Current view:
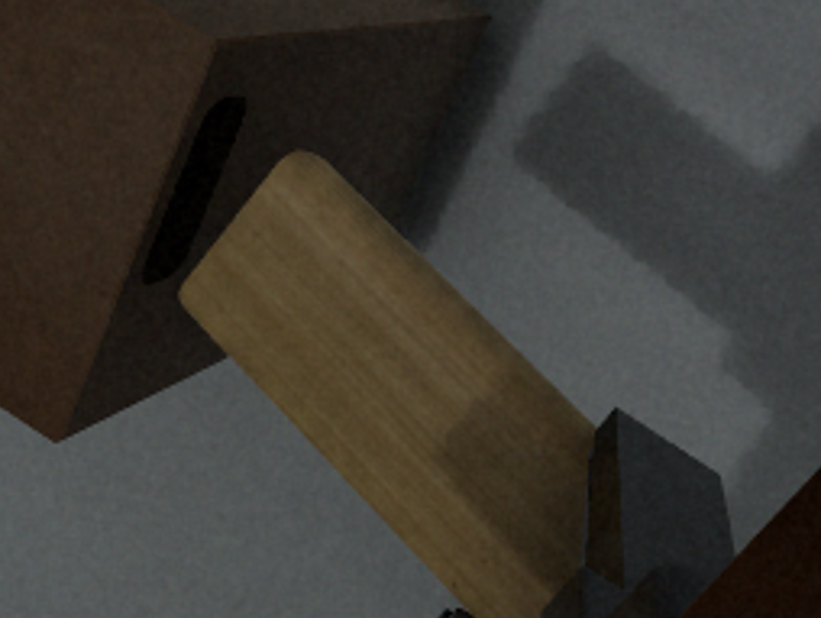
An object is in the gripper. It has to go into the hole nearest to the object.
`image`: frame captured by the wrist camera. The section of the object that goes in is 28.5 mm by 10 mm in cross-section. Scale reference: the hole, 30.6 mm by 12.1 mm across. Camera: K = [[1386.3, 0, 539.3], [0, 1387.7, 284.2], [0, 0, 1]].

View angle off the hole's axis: 67°

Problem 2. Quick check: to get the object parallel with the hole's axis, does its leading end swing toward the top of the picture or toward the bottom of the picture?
Down

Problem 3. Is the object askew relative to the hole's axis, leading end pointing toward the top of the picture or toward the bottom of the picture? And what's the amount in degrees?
Up, 13°
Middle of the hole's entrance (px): [194, 191]
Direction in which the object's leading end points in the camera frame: [-0.70, -0.67, 0.26]

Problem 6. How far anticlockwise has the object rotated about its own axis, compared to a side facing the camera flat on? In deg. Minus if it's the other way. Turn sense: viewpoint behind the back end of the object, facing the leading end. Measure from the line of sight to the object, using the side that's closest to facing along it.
19
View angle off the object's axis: 65°

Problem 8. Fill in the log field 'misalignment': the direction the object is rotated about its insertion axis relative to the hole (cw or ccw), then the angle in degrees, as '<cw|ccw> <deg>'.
cw 10
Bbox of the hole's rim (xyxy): [142, 95, 246, 283]
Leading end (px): [244, 224]
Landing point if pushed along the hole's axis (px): [186, 188]

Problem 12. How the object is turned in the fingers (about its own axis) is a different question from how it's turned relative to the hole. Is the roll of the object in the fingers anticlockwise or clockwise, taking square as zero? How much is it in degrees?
Clockwise, 10°
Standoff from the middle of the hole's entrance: 10.1 mm

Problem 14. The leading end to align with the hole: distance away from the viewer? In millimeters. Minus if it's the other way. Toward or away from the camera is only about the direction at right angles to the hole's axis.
2.8

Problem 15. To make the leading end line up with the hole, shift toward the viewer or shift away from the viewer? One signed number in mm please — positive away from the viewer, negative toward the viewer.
2.8

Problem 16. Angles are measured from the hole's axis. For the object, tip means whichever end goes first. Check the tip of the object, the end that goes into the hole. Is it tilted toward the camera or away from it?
Away from it

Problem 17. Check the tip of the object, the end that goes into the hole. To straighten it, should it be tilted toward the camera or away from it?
Toward the camera
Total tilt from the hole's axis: 14°
